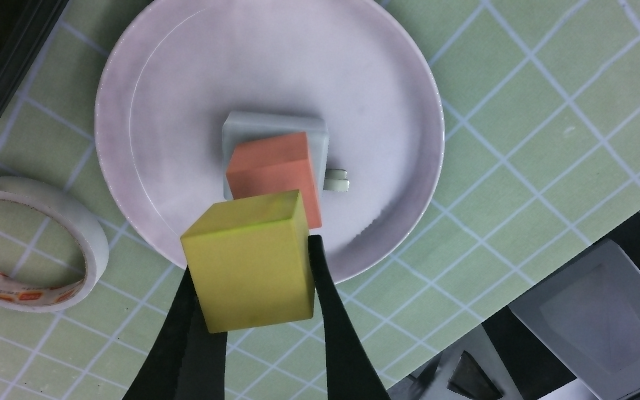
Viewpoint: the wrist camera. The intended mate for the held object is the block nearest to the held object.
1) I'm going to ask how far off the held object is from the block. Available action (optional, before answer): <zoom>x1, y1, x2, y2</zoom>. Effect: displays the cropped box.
<zoom>150, 120, 430, 400</zoom>
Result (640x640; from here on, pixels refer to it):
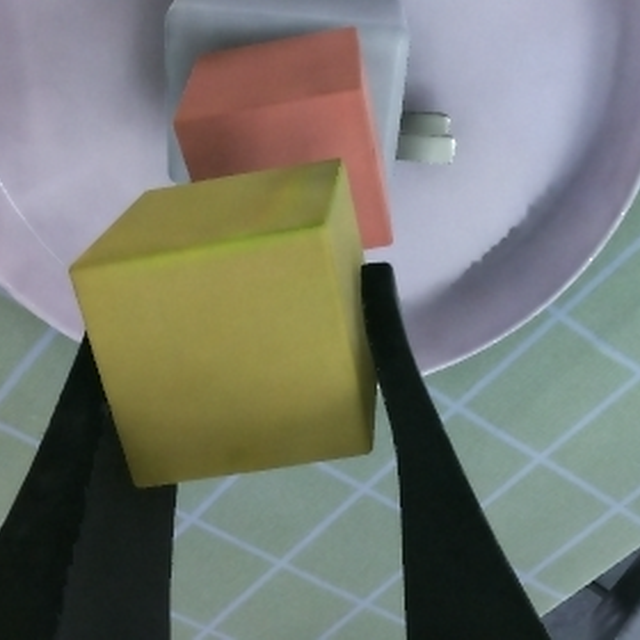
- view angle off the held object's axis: 23.2 deg
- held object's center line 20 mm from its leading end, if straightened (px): (256, 342)
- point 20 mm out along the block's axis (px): (282, 244)
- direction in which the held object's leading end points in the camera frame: [0.02, -0.28, 0.96]
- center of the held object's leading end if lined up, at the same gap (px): (281, 249)
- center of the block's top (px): (287, 187)
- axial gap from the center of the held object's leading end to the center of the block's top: 22 mm
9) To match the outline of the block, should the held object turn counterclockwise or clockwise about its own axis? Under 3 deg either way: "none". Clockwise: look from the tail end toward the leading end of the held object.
none
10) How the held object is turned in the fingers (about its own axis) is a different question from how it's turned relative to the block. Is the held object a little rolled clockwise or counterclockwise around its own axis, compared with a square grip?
counterclockwise
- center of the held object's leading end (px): (265, 267)
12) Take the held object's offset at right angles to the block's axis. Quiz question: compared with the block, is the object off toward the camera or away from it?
Away from it
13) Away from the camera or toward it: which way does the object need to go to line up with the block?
toward
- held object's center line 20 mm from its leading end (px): (244, 316)
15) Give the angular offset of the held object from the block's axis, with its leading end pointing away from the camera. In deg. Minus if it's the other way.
12.2
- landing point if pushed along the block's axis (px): (273, 203)
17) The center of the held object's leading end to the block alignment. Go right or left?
right
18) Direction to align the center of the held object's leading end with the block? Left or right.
right
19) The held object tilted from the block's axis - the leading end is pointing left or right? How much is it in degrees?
right, 5.8 deg
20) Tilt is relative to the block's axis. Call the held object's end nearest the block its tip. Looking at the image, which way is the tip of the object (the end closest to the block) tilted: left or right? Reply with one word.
right
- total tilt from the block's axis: 13.5 deg
